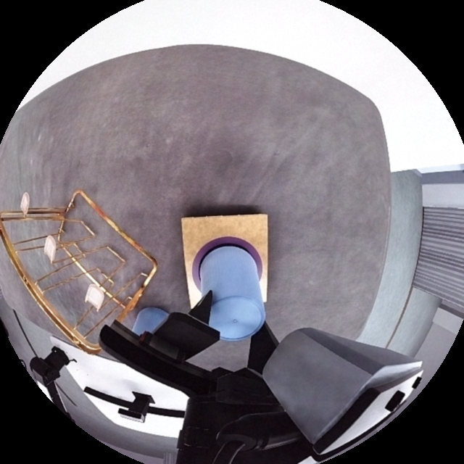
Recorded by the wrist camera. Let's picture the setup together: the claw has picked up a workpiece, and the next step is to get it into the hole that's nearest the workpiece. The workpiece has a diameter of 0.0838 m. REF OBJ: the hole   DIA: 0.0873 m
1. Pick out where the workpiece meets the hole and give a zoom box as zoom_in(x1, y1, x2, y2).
zoom_in(130, 220, 280, 370)
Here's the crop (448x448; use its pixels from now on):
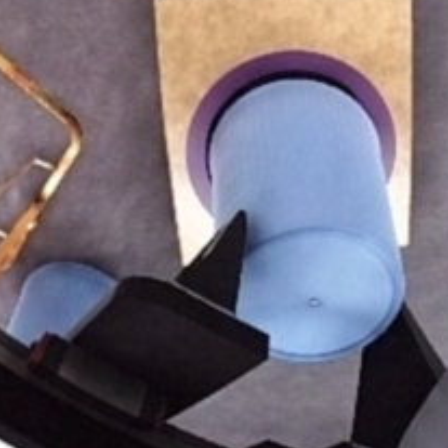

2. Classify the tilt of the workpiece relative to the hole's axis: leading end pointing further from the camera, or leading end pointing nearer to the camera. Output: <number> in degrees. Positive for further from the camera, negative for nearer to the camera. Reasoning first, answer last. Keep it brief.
If it were straight, the workpiece would be seen about 22° from end-on
It's seen about 25° from end-on
Its tail end leans 25 - 22 = 3° further from the camera, so its leading end points nearer to the camera
Final answer: -3
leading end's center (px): (295,160)
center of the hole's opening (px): (293,156)
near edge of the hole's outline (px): (267,74)
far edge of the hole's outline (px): (316,229)
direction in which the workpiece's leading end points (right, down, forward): [-0.07, -0.19, 0.98]

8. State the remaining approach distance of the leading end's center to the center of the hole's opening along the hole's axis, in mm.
Can't tell exactly from this far: about 0 to 20 mm. A closer look would help.
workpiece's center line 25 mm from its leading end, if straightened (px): (301,180)
